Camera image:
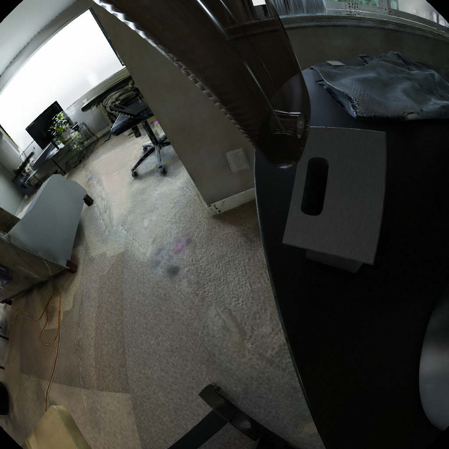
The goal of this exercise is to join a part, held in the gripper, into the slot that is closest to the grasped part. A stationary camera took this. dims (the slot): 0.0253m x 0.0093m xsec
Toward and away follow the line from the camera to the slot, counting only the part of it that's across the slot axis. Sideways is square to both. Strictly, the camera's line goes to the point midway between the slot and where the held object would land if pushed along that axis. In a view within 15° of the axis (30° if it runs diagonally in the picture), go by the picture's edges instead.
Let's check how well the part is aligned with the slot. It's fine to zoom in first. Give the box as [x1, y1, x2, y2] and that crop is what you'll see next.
[160, 50, 410, 300]
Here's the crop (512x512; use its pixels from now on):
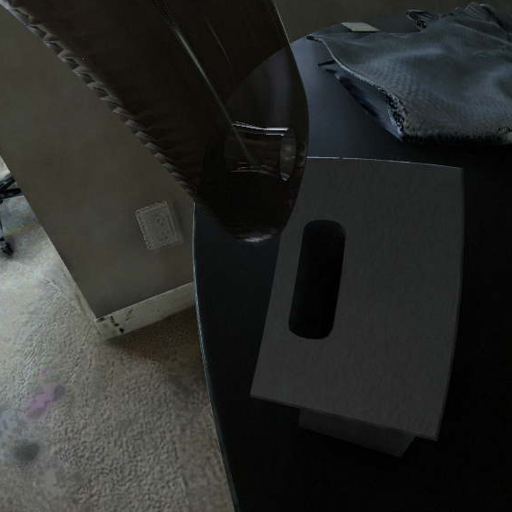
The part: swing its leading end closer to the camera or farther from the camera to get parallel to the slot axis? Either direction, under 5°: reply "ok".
ok
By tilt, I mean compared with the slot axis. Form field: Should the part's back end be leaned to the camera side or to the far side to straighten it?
The back end should be leaned 3.4° to the far side.
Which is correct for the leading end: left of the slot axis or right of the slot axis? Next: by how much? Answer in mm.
2.0 mm right
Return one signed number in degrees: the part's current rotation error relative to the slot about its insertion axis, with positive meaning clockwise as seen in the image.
7.4
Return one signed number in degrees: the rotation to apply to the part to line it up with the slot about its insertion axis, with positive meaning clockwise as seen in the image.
-7.4
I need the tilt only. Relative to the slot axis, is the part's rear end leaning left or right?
right
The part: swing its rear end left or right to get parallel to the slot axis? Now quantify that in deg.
3.7° left
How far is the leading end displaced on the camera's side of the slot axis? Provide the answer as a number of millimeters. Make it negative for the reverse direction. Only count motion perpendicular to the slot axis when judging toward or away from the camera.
-2.1
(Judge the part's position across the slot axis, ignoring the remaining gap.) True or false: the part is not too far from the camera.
False
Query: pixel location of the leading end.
x=279, y=188
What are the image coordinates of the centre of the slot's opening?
x=318, y=277
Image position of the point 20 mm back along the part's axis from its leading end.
x=236, y=98
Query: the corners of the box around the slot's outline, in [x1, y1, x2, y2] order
[285, 218, 347, 342]
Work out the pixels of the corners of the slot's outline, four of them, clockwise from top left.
x=304, y=218, x=347, y=221, x=329, y=342, x=285, y=334
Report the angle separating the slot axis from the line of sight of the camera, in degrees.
20.1
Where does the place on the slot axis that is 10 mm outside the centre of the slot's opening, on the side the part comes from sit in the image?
x=308, y=260
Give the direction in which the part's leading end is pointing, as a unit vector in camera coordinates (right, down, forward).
[0.50, 0.10, 0.86]
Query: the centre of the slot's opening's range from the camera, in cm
8.8 cm
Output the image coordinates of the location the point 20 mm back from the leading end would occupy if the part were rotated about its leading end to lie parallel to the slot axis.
x=220, y=98
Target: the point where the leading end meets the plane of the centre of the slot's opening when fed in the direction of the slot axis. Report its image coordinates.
x=321, y=263
